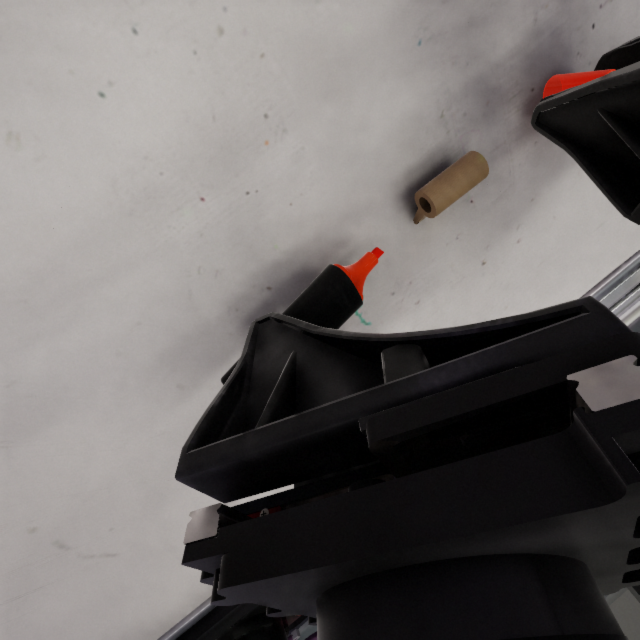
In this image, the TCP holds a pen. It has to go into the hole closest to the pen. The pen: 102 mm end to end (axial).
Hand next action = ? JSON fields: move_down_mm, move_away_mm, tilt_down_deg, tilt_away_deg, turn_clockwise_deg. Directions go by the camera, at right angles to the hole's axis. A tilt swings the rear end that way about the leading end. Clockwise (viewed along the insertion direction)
{"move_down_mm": -4.0, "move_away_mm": 0.2, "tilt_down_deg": -7, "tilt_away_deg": 11, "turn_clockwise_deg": 0}
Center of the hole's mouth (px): [425, 205]
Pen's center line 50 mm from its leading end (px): [315, 316]
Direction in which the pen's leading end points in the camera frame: [0.67, -0.70, 0.23]
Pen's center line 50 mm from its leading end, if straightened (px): [304, 308]
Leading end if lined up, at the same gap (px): [376, 242]
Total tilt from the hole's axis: 13°
